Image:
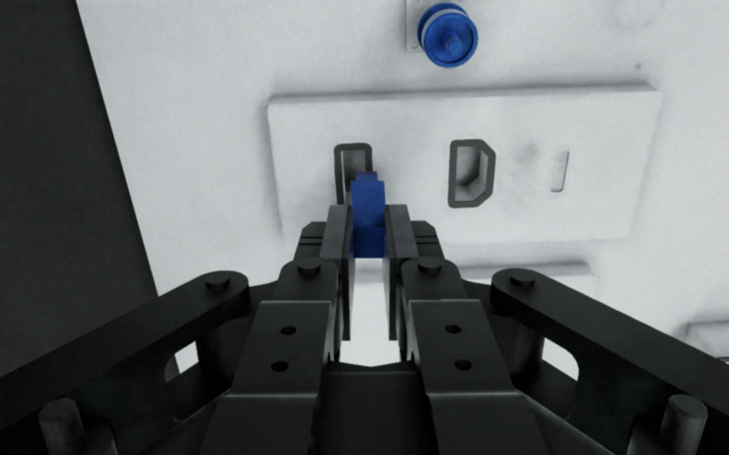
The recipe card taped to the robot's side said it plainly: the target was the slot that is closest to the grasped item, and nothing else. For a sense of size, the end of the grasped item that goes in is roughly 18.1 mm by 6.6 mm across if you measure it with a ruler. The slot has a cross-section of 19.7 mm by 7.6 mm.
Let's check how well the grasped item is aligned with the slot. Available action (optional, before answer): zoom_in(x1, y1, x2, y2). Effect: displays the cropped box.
zoom_in(290, 130, 440, 280)
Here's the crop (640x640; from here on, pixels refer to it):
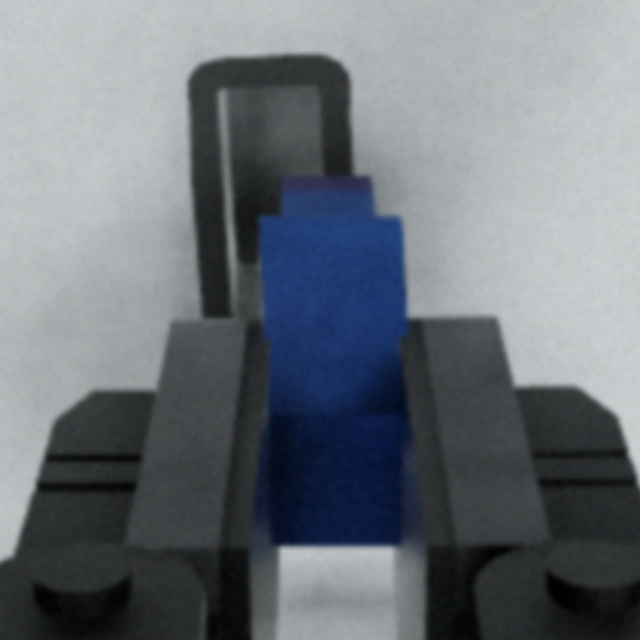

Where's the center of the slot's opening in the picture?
(275, 209)

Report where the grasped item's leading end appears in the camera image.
(326, 287)

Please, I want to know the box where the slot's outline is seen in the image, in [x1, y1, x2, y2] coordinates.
[215, 83, 331, 328]

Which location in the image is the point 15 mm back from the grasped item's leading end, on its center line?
(332, 387)

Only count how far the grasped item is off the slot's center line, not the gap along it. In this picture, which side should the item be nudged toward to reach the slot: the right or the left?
It should be nudged toward the left.

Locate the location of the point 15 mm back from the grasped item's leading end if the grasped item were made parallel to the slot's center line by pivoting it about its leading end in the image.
(328, 387)

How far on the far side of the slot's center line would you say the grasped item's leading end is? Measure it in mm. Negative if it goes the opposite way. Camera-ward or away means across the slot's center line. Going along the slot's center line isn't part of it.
4

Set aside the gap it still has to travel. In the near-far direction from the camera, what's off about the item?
It's too far from the camera.

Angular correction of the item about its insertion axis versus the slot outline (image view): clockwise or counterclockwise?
counterclockwise

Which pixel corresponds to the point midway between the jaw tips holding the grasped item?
(336, 494)

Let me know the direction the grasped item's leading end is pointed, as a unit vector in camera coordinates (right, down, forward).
[-0.02, -0.50, 0.87]

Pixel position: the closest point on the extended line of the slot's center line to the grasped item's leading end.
(274, 241)

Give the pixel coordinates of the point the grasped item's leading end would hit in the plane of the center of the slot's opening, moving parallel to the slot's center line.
(325, 254)

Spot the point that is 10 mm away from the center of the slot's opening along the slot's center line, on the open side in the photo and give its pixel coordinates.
(274, 269)

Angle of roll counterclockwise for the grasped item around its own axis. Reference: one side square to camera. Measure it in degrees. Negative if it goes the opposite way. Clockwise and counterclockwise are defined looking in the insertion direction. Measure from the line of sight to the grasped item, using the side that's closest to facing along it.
-3

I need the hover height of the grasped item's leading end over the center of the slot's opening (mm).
5
